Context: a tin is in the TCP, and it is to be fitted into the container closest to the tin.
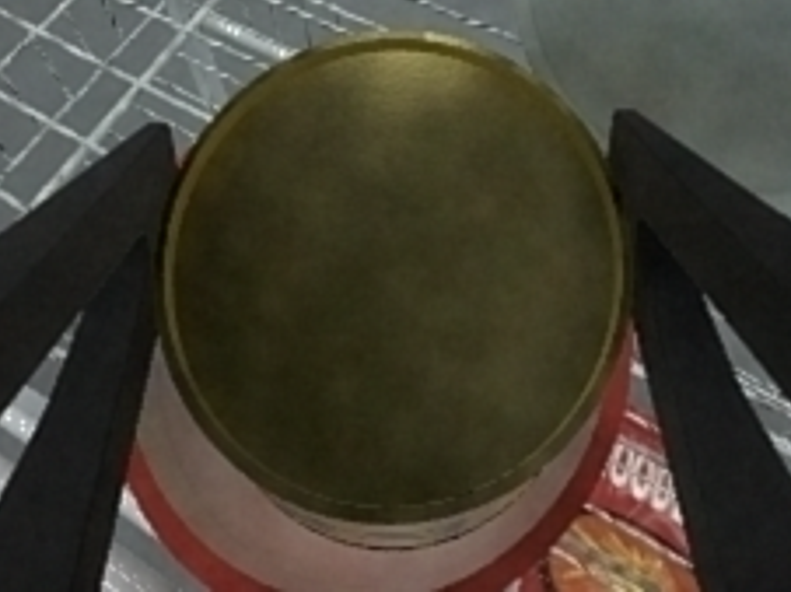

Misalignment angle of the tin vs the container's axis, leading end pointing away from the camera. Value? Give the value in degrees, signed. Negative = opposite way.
1
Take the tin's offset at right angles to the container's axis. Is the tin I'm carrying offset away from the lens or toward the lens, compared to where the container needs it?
It's offset toward the lens.
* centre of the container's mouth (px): [371, 287]
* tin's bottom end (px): [397, 317]
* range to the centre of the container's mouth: 15.8 cm
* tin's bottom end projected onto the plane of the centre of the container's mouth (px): [397, 329]
